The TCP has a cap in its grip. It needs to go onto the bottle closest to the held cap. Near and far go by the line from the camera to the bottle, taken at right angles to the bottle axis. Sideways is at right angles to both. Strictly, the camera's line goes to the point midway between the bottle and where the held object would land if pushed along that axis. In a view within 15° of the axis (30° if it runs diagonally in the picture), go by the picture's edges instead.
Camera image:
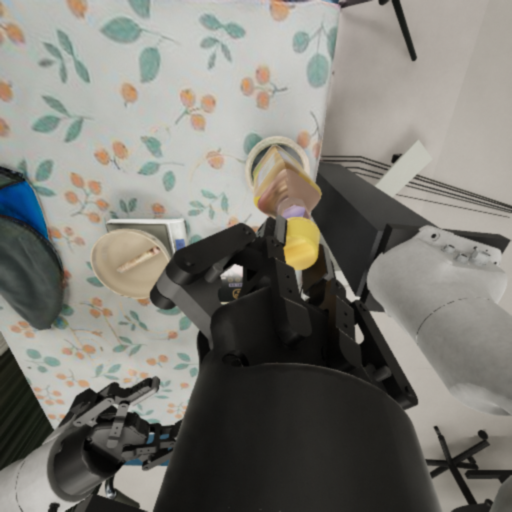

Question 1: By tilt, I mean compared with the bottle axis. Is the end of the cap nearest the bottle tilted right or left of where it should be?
right
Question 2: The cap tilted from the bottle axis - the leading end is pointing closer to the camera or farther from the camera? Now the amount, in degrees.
closer, 7°
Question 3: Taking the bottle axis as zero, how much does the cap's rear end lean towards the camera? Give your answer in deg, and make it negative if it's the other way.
-7
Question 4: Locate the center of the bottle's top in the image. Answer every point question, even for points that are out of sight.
(295, 218)
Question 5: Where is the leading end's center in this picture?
(297, 235)
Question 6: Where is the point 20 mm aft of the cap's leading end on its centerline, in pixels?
(295, 252)
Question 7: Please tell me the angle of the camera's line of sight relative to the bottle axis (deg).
22°
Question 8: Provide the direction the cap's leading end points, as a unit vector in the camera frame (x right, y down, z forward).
[0.19, -0.64, 0.75]
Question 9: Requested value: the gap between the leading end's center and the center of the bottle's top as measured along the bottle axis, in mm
35.0 mm
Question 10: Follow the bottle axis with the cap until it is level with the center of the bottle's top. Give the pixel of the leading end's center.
(291, 218)
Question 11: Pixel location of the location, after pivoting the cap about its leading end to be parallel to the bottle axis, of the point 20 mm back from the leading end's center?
(301, 247)
